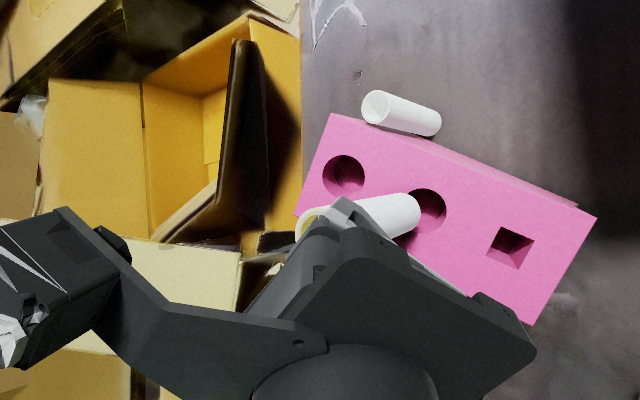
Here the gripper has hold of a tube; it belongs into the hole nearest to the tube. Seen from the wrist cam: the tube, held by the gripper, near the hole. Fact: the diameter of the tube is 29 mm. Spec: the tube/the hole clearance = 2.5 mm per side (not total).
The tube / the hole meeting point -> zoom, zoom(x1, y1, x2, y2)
zoom(310, 110, 480, 280)
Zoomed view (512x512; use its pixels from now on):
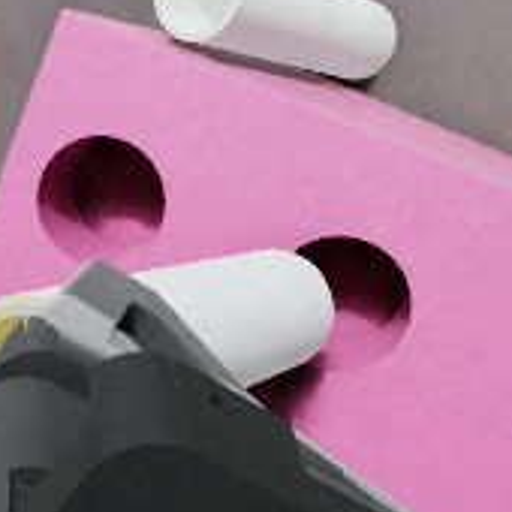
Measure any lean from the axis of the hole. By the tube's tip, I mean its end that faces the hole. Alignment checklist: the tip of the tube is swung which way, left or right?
right
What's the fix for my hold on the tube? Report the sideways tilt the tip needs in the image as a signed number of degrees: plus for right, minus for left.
-16°
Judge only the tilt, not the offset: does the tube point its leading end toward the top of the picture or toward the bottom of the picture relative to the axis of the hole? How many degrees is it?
down, 3 deg
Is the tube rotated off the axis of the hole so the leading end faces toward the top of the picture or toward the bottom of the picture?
down
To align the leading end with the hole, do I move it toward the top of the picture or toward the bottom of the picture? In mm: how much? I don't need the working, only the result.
0.0 mm
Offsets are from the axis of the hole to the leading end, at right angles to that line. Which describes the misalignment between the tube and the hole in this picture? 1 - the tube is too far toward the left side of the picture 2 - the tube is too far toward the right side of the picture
1
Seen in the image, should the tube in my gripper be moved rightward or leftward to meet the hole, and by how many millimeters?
Rightward, 14.8 mm
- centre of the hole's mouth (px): (339, 304)
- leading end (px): (274, 309)
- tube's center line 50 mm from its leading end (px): (185, 335)
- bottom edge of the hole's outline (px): (336, 371)
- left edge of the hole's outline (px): (268, 300)
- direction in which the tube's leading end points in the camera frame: [0.54, -0.08, 0.84]
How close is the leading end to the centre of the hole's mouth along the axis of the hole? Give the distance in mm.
Can't tell exactly when looking along the axis: about 0 to 17 mm. A side view would settle it.
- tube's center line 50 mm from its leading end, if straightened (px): (253, 356)
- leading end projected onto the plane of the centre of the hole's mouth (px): (278, 300)
